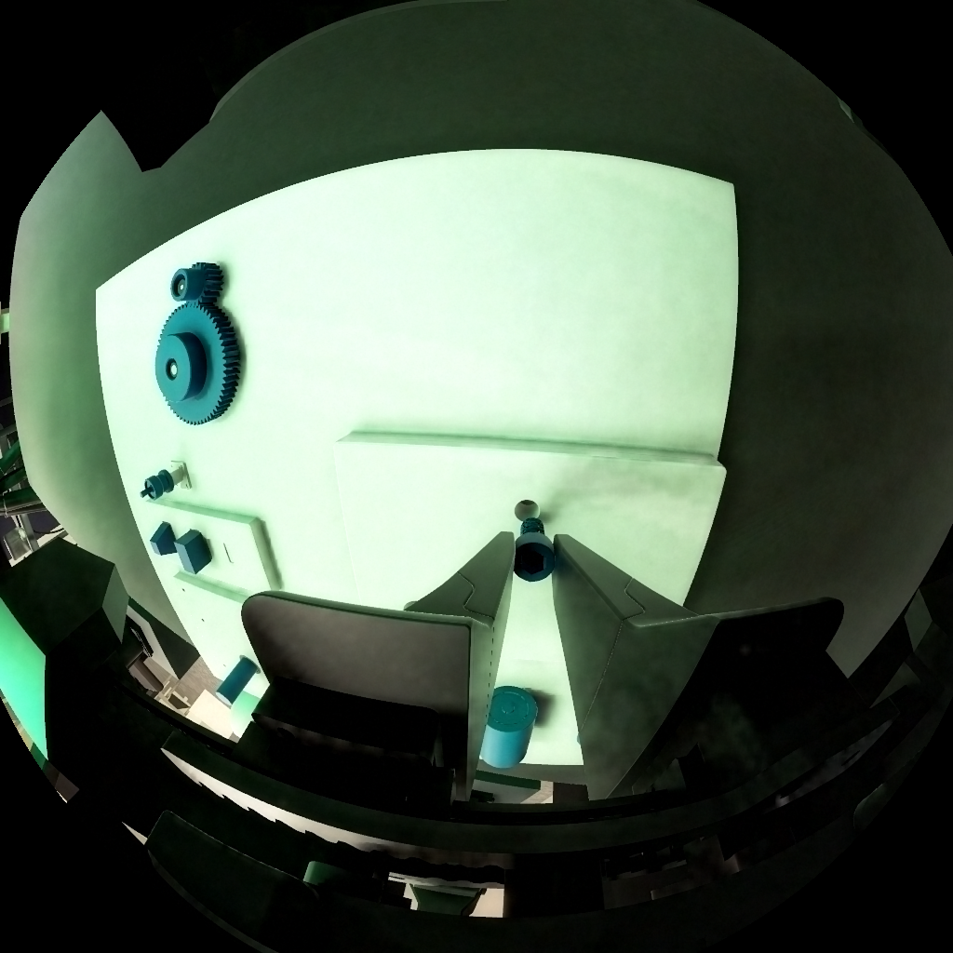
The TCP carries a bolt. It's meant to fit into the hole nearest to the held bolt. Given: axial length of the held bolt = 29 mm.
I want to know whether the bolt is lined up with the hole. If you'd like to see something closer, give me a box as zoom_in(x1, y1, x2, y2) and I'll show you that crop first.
zoom_in(460, 450, 600, 590)
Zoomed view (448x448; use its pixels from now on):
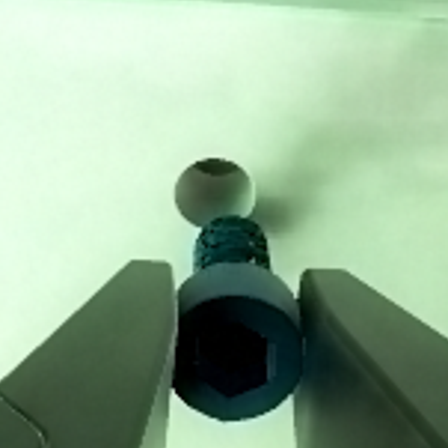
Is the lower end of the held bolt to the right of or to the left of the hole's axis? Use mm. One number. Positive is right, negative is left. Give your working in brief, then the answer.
Leading end at [231, 248], hole at [214, 195]
Gap along the axis ≈ 4.1 mm
Pushed straight in, it lands at [231, 229]
Its miss has a component of 18.5 px right
Scale that way ≈ 8.74 px/mm
Offset = 18.5 / 8.74 = 2.1 mm
=> 2.1
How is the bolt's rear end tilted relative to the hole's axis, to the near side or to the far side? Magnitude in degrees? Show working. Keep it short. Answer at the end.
If it were straight, the bolt would be seen about 30° from end-on
It's seen about 21° from end-on
Its rear end leans 30 - 21 = 9° to the near side, so its leading end points to the far side
=> near side, 9°
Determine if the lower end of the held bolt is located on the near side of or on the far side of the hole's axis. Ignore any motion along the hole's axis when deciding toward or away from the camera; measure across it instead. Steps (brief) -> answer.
Leading end at [231, 248], hole at [214, 195]
Gap along the axis ≈ 4.1 mm
Pushed straight in, it lands at [231, 229]
Its miss has a component of 33.9 px to the far side
Scale that way ≈ 7.75 px/mm
Offset = 33.9 / 7.75 = 4.4 mm
=> far side
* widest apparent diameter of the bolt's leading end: 74 px
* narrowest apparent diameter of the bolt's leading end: 69 px
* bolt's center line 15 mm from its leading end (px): [231, 303]
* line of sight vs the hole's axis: 28°
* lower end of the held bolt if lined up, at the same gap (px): [213, 212]
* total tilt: 9°
